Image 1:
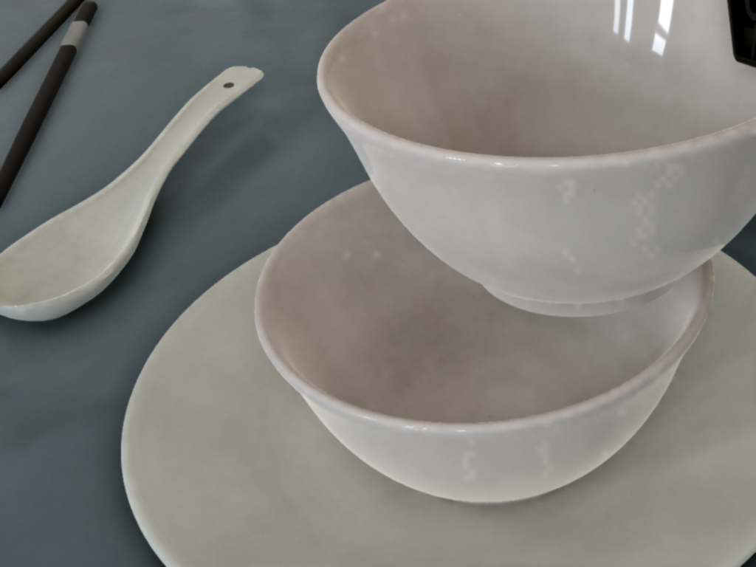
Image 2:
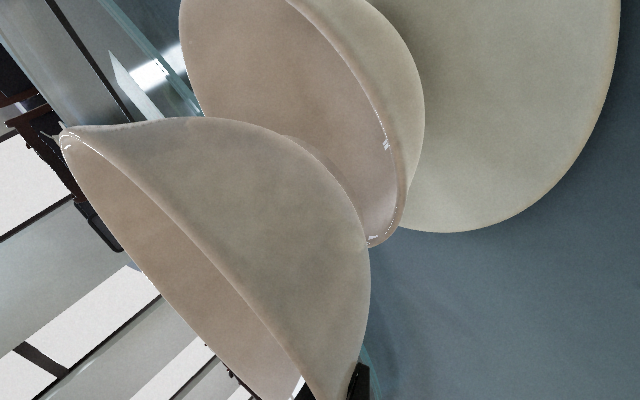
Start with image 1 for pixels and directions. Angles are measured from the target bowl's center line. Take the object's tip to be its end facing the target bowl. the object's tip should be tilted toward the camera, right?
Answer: no
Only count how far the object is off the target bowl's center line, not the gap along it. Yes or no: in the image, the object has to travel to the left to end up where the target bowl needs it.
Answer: Yes
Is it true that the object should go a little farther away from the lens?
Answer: Yes
